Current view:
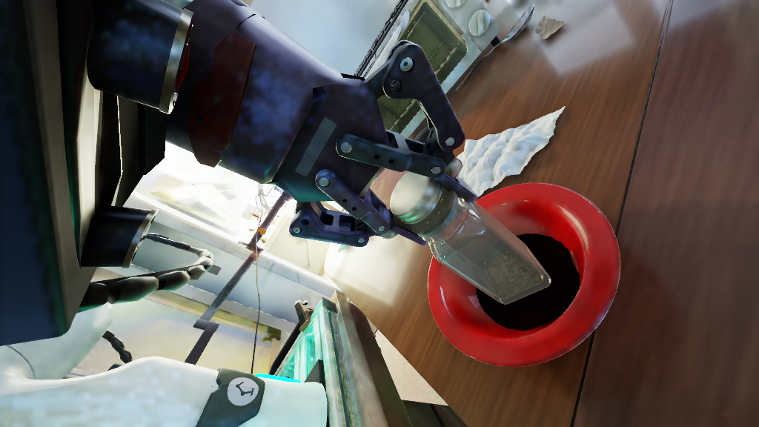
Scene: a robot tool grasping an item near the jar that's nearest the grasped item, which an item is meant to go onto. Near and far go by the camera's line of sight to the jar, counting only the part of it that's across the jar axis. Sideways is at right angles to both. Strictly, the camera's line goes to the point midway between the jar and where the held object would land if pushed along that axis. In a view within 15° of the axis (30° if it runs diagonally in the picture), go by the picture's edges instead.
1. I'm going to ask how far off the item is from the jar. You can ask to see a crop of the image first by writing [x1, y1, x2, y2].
[370, 150, 490, 270]
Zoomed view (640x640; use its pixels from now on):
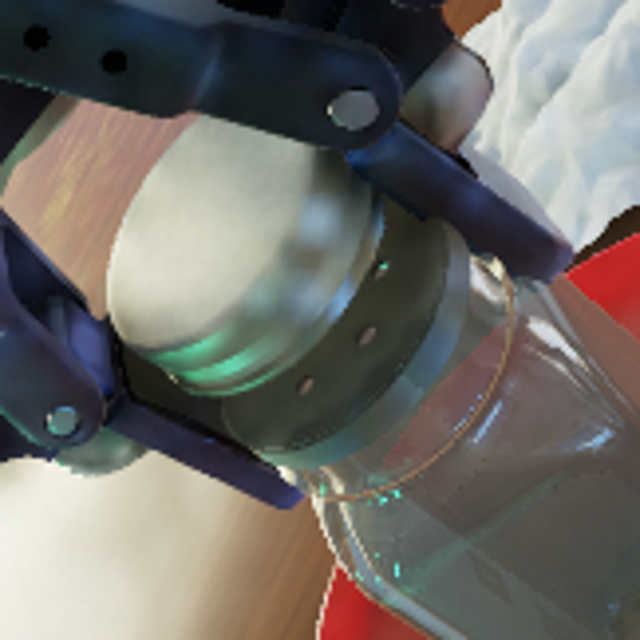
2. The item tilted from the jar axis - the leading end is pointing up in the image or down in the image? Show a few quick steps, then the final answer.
Leading end at x=263, y=257
10 mm back along its center line: x=211, y=225
If it were straight, that would be at x=211, y=220
The difference has a component of 3.7 px down in the image
At about 7.17 px/mm, that's 3.7 / 7.17 = 0.5 mm
Its tail end leans asin(0.5 / 10) = 3° that way, so its leading end points up in the image
Answer: up
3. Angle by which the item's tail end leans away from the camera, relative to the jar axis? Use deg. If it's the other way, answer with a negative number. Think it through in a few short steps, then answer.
Leading end at x=263, y=257
10 mm back along its center line: x=211, y=225
If it were straight, that would be at x=211, y=220
The difference has a component of 2.5 px towards the camera
At about 2.83 px/mm, that's 2.5 / 2.83 = 0.9 mm
Its tail end leans asin(0.9 / 10) = 5° that way, so its leading end points away from the camera
Answer: -5
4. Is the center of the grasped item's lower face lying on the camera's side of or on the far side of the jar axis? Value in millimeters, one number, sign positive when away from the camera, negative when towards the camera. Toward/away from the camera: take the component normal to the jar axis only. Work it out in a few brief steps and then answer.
Leading end at x=263, y=257, jar at x=320, y=317
Gap along the axis ≈ 4.9 mm
Pushed straight on, it lands at x=287, y=274
Its miss has a component of 51.1 px away from the camera
Scale that way ≈ 3.48 px/mm
Offset = 51.1 / 3.48 = 14.7 mm
Answer: 14.7
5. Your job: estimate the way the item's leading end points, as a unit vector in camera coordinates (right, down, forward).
[0.80, 0.43, 0.42]
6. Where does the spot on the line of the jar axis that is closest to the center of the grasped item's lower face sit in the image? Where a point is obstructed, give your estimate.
x=294, y=298
